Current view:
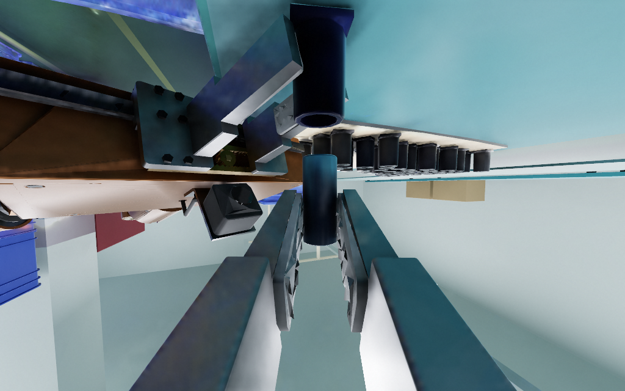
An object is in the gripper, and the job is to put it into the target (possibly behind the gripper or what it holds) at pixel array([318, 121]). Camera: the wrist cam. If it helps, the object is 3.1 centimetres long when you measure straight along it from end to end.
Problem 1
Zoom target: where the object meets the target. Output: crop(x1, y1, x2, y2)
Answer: crop(240, 60, 450, 270)
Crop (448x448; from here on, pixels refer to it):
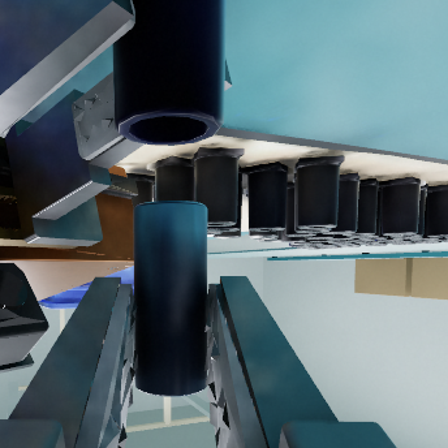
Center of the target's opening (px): (168, 130)
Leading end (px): (170, 206)
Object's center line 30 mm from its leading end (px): (170, 381)
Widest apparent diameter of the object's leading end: 74 px
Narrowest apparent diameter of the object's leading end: 12 px
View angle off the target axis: 72°
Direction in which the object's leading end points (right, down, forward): [0.00, -1.00, -0.04]
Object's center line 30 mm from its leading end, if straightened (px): (170, 380)
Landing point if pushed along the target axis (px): (170, 123)
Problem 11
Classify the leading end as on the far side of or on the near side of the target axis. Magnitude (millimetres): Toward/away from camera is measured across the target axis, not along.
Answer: Near side, 3.5 mm
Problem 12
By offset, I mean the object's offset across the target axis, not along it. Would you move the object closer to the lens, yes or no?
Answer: No
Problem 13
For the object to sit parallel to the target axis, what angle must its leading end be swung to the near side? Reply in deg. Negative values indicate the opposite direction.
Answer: 1
